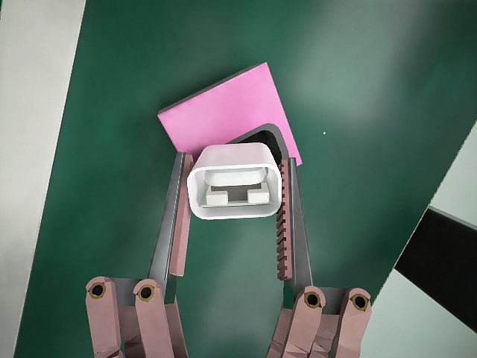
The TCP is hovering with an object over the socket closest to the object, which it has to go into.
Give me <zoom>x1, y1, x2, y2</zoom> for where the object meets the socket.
<zoom>140, 100, 300, 260</zoom>
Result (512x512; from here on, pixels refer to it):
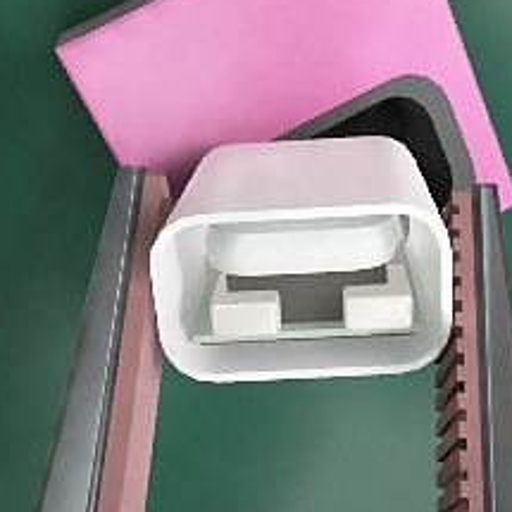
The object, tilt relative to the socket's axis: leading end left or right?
Right
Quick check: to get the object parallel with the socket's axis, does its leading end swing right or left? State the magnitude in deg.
Left, 15 degrees
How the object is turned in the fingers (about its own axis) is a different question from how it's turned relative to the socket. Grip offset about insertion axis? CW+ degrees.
-6°
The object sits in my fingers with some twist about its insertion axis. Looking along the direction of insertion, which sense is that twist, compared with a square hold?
Counterclockwise
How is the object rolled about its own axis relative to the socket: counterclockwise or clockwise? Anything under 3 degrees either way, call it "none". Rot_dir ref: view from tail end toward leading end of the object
Clockwise
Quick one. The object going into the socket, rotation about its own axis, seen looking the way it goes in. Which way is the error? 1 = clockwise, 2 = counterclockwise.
1
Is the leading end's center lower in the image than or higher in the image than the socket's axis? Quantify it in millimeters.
Higher, 0.8 mm
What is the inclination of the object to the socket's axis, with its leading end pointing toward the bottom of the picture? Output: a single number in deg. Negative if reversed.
-2
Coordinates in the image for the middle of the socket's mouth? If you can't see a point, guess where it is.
x=347, y=193
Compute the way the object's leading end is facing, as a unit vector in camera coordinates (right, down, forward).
[0.01, -0.36, 0.93]
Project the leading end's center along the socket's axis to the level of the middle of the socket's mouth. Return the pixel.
x=298, y=192
